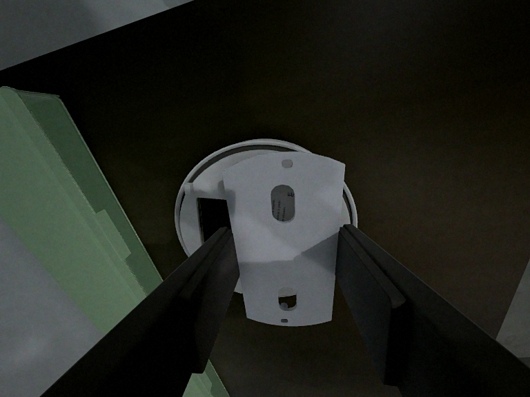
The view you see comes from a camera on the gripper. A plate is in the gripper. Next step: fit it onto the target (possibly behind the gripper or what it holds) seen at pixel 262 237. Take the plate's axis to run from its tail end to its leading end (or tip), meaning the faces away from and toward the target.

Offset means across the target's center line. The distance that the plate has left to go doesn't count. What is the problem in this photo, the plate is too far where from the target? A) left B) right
B

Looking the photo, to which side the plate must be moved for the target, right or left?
Left

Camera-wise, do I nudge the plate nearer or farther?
farther

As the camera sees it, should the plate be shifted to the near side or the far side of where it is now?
the far side
